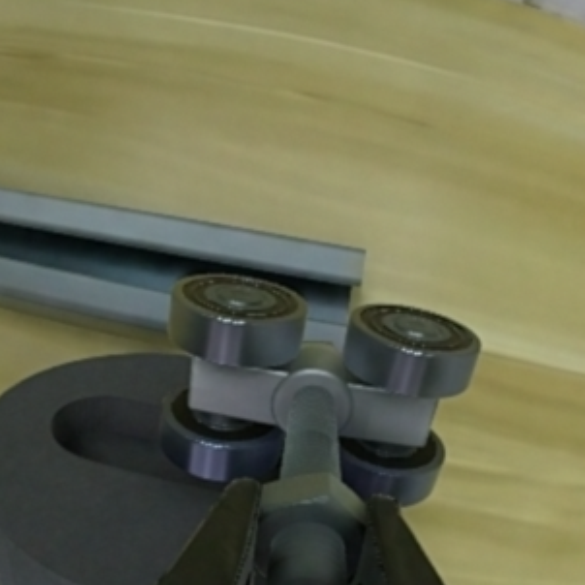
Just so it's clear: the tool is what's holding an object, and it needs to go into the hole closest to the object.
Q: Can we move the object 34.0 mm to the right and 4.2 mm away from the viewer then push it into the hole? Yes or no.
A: No. That move goes the wrong way. Move the object 34.0 mm to the left and 4.2 mm away from the viewer. Then guide it straight in.

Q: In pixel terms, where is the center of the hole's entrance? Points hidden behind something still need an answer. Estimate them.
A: x=182, y=444

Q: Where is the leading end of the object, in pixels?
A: x=298, y=460

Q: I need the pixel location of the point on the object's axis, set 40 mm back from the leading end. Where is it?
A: x=324, y=334

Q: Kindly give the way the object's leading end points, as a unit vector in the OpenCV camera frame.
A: [-0.17, 0.96, 0.24]

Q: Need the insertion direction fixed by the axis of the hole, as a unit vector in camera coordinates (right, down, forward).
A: [-0.17, 0.96, 0.24]

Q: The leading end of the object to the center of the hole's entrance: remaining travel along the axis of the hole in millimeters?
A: 3.8 mm

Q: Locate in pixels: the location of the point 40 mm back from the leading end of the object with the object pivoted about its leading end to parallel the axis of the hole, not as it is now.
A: x=324, y=333

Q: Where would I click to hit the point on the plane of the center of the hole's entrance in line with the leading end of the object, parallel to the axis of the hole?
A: x=296, y=470

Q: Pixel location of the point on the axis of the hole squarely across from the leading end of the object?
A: x=183, y=433
